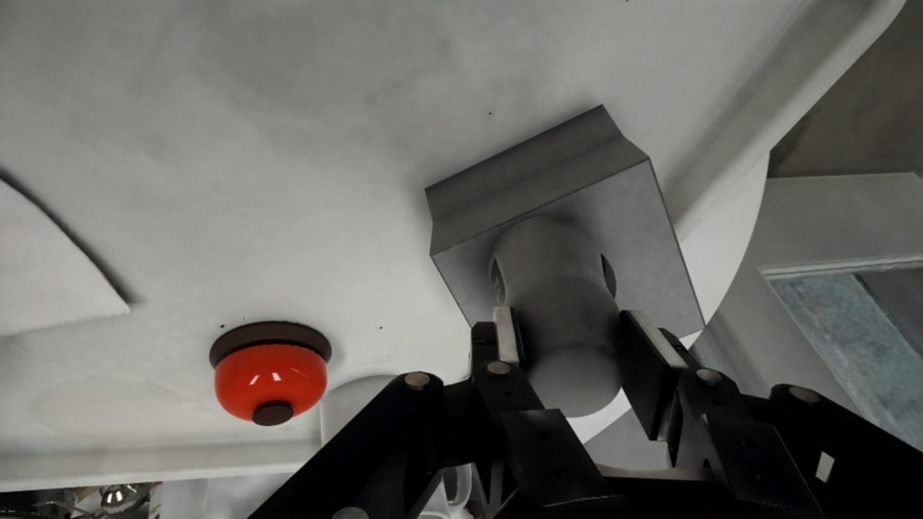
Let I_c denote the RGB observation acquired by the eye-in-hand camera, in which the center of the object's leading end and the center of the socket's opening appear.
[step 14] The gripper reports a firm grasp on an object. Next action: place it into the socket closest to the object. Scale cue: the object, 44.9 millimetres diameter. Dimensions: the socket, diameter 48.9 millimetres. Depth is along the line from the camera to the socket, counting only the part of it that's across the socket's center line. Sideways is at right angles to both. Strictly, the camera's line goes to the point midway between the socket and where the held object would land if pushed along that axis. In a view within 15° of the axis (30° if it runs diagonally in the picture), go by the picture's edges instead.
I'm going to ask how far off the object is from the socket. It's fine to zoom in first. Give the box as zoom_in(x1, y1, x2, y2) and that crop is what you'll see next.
zoom_in(400, 90, 740, 430)
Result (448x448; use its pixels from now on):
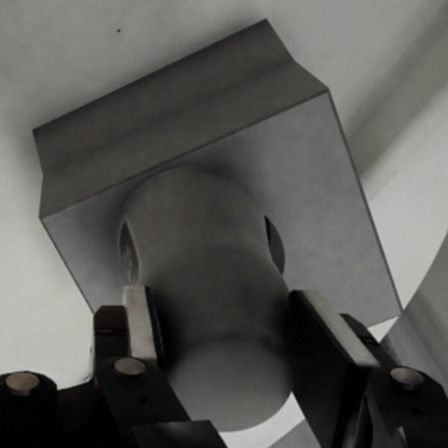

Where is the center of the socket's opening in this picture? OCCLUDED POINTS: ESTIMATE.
(205,268)

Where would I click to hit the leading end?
(190,234)

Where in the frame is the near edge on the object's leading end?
(168,170)

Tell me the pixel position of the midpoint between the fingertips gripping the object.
(215,328)

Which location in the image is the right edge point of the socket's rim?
(282,244)

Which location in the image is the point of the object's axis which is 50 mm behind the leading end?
(216,332)

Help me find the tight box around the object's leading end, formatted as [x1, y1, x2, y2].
[116, 166, 265, 297]

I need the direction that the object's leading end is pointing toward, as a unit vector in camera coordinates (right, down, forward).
[0.02, -0.45, 0.89]

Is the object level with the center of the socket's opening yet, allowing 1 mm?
Yes

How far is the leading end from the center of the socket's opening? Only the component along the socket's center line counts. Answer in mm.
1.0 mm

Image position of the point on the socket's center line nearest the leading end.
(206,270)

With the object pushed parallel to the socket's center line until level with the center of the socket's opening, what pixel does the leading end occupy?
(189,233)

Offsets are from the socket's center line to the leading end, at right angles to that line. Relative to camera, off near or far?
Near

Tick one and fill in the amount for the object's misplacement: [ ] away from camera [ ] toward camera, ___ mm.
Toward camera, 13.5 mm

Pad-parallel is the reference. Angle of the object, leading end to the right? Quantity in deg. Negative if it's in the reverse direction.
0

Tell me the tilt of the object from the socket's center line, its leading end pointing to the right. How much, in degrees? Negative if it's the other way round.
2

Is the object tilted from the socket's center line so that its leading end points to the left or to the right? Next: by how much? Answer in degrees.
Right, 2 degrees
